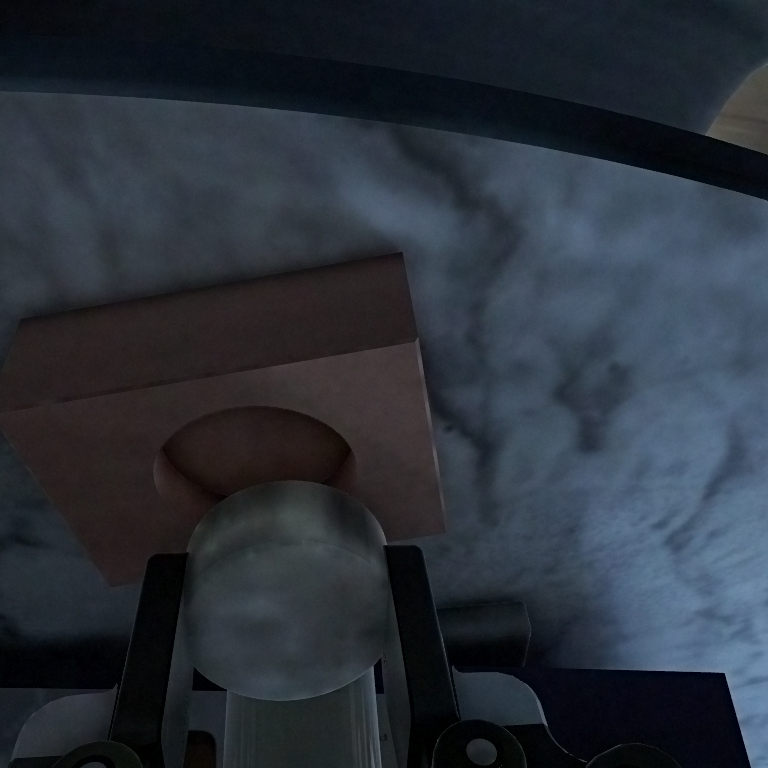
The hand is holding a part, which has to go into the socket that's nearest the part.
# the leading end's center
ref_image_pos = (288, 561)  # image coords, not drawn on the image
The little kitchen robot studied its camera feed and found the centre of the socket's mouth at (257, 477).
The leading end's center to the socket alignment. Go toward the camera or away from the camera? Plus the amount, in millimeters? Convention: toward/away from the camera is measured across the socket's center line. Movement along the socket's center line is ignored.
Toward, 9.1 mm
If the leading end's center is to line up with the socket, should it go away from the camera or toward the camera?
Toward
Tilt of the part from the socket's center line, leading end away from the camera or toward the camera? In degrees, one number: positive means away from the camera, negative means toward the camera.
13.9
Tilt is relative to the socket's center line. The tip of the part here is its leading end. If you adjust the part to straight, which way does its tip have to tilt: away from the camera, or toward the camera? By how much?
Toward the camera, 13.9 degrees
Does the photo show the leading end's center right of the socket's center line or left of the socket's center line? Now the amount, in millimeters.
Right, 5.8 mm
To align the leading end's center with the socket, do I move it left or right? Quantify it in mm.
Left, 5.8 mm
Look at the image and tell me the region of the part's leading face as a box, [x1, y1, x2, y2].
[185, 479, 386, 634]
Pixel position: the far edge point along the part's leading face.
(286, 634)
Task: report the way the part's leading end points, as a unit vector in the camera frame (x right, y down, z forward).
[-0.12, -0.49, 0.87]
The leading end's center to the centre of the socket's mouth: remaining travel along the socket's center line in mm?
12.3 mm
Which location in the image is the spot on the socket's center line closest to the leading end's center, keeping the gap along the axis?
(255, 531)
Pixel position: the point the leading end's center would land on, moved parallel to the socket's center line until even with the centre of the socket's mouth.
(287, 508)
